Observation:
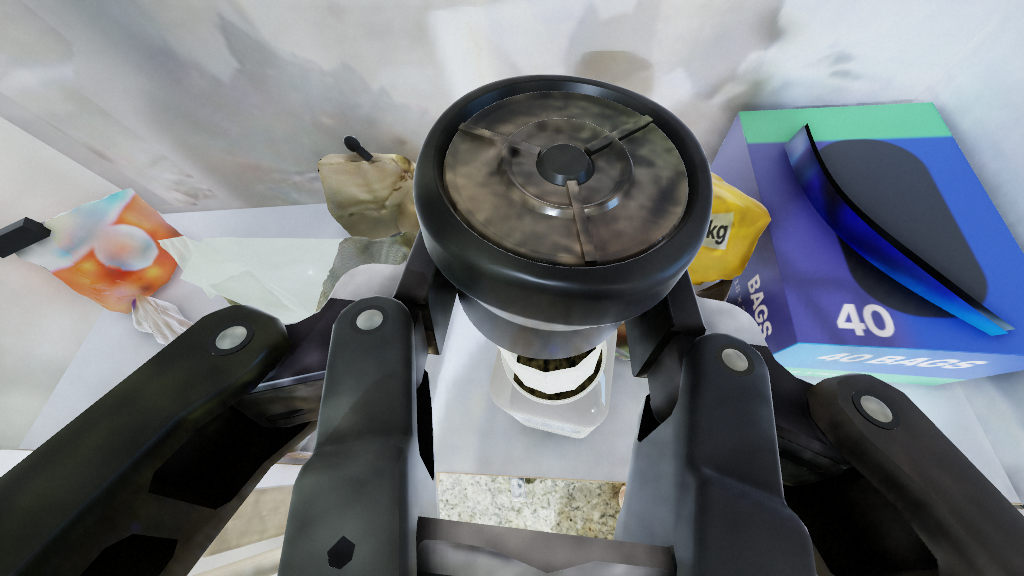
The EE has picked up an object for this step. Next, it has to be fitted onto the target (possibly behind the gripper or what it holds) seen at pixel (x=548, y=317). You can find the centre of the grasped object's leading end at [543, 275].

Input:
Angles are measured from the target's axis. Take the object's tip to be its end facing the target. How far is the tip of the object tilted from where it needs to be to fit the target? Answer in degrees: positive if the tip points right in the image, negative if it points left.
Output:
-9°
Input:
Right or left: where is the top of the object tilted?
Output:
right
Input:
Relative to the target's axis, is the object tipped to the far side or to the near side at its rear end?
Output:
far side
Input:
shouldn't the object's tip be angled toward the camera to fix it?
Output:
no
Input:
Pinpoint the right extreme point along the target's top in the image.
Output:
[608, 311]
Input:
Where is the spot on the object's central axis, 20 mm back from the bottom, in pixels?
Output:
[553, 227]
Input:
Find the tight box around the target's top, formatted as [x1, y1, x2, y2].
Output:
[491, 267, 607, 375]
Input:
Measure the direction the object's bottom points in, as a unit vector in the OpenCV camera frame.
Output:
[-0.02, 0.48, 0.88]
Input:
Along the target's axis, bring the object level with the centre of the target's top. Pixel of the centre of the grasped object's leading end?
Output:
[548, 318]
